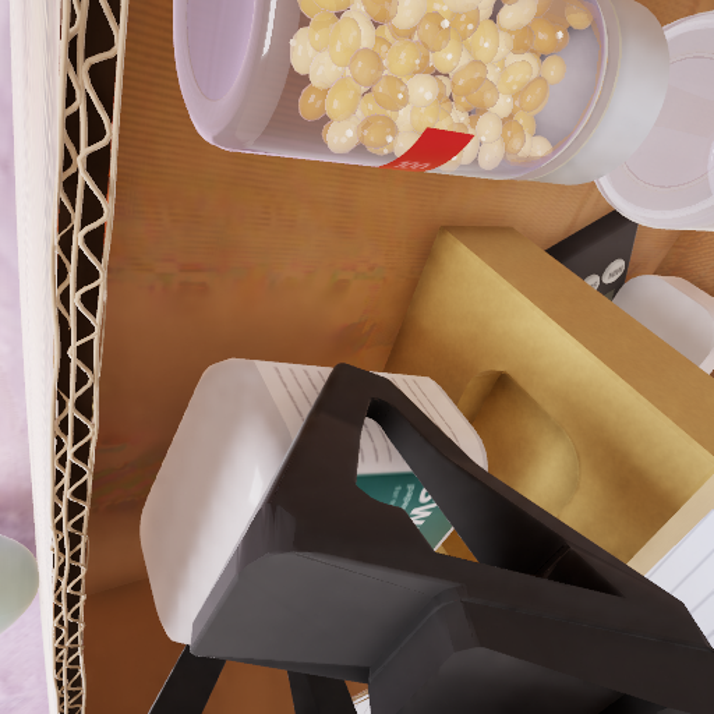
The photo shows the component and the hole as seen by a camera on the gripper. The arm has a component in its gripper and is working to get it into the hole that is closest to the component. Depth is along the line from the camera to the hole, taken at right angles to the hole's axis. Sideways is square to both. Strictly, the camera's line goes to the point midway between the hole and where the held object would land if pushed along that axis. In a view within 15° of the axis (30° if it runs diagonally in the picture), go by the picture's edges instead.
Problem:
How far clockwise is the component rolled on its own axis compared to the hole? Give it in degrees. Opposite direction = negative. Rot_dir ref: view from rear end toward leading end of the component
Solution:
1
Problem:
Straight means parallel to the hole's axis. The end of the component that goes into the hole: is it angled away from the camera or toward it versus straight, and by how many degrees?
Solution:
Away from the camera, 10°
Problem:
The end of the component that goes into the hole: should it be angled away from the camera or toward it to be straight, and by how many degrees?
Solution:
Toward the camera, 10°
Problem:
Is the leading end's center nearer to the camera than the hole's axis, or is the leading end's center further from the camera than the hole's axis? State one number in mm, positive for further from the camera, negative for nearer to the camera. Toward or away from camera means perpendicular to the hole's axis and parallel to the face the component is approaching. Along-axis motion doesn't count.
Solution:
12
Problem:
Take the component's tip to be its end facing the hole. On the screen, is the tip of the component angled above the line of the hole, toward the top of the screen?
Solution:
No
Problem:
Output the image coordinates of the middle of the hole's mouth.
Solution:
[485, 483]
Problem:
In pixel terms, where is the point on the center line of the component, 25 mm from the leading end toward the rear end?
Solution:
[327, 494]
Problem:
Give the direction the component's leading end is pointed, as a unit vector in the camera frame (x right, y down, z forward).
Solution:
[0.77, 0.09, 0.63]
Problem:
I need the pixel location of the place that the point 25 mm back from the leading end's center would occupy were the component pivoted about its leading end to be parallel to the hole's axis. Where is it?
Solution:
[322, 512]
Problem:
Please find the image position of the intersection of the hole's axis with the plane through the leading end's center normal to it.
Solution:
[430, 502]
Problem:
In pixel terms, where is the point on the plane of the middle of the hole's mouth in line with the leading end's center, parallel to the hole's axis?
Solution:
[451, 472]
